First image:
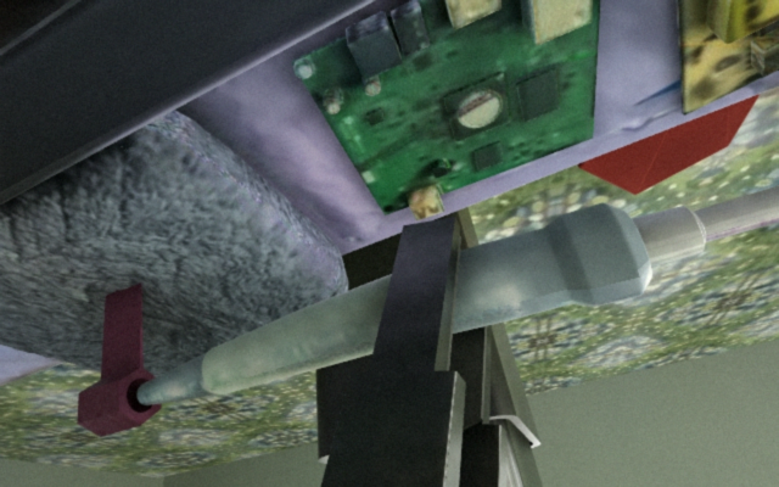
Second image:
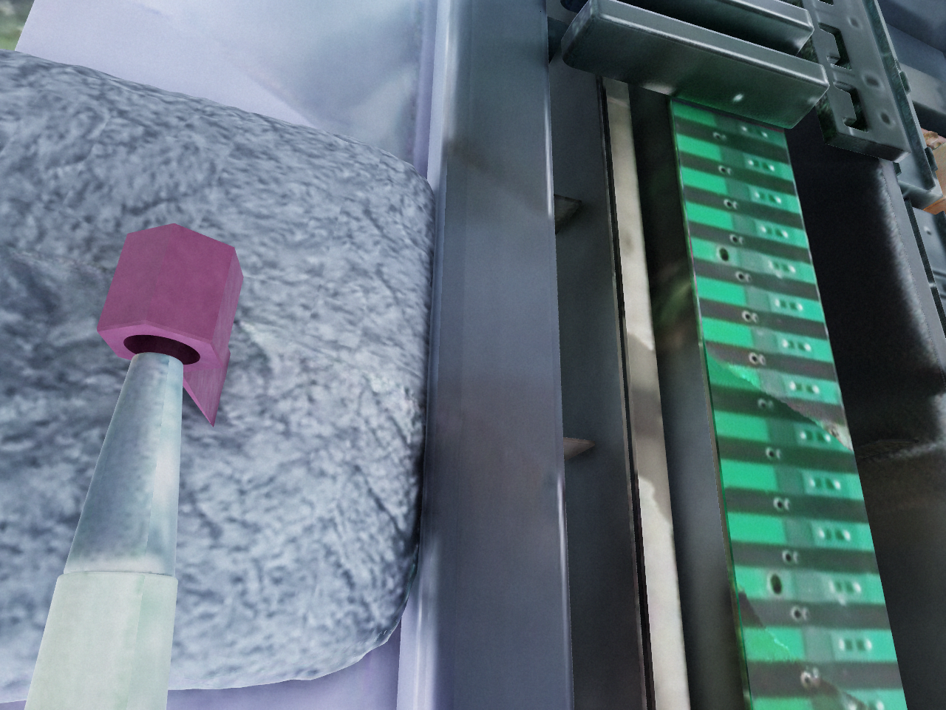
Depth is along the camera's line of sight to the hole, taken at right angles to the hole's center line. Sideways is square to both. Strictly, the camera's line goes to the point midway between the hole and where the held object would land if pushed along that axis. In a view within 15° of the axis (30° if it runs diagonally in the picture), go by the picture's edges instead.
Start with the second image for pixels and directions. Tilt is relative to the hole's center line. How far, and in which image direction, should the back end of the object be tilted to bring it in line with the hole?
3° to the left
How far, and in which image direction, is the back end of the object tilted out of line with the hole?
3° to the right
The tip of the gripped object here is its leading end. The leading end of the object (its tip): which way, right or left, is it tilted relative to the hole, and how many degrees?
Left, 3°
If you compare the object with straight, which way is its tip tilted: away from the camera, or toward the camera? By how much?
Away from the camera, 2 degrees
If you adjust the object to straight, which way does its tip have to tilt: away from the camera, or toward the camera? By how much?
Toward the camera, 2 degrees
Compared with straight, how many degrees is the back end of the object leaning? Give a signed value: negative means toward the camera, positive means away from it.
-2°
